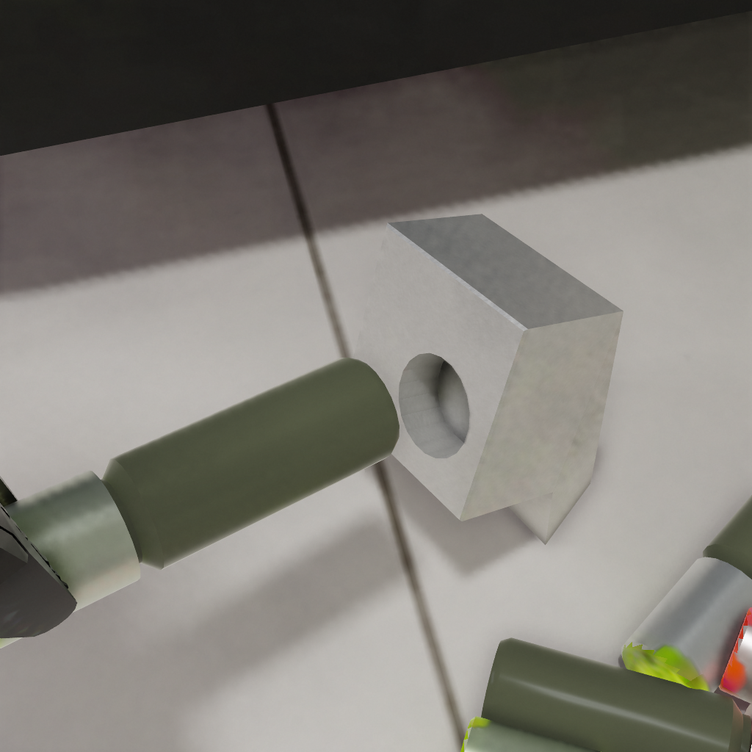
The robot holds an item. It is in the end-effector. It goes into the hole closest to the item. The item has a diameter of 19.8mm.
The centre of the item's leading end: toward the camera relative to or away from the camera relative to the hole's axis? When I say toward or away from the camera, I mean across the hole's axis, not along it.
Toward
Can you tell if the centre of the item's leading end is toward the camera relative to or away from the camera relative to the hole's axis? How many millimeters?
Toward, 11 mm
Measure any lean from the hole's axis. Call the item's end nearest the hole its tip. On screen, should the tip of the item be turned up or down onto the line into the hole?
down
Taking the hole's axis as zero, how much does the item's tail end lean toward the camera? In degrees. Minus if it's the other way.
-11
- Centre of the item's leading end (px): [371, 404]
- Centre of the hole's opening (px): [432, 406]
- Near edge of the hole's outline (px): [467, 398]
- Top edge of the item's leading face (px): [350, 355]
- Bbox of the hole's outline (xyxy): [398, 353, 469, 458]
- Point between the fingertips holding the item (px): [37, 574]
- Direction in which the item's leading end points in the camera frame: [0.82, -0.37, 0.43]
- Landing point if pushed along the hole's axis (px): [464, 383]
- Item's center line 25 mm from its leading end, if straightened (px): [254, 430]
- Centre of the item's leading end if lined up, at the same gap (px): [341, 427]
